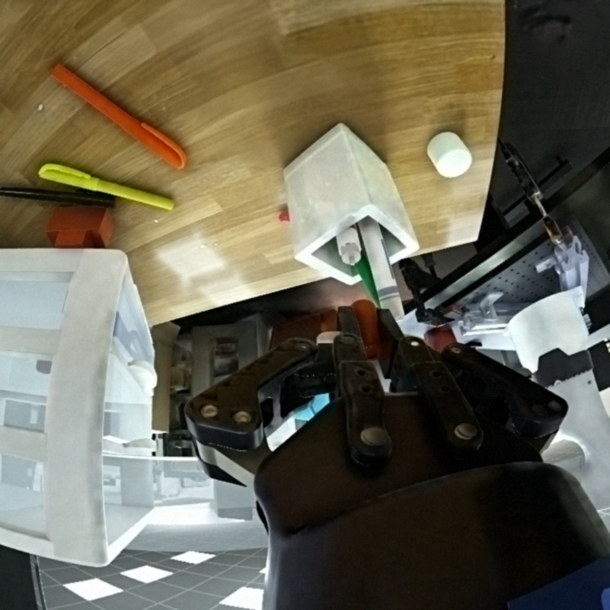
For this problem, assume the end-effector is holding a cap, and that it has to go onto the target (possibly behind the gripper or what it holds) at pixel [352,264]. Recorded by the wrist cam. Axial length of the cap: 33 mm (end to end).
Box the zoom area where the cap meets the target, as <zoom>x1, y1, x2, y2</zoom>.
<zoom>290, 250, 420, 380</zoom>
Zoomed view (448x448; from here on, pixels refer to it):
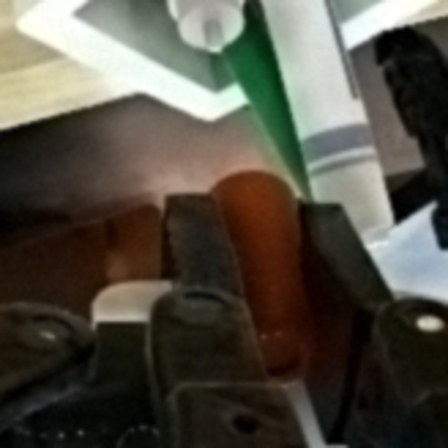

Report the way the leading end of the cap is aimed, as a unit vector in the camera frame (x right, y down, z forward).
[0.03, -0.62, 0.78]

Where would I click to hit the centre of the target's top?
[216, 48]

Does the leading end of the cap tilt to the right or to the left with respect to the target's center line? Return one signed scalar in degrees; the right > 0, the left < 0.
1.1

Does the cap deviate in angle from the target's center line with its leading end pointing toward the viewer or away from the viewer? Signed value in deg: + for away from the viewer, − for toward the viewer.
25.6

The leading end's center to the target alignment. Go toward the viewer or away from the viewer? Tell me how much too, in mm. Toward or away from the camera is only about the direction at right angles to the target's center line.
0 mm

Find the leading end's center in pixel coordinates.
[248, 208]

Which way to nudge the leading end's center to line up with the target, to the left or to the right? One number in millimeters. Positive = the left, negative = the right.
0

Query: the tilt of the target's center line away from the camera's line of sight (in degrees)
57.1°

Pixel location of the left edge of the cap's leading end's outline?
[201, 217]

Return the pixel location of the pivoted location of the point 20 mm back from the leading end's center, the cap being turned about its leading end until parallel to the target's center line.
[272, 322]

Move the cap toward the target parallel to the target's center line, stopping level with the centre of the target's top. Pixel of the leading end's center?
[214, 48]
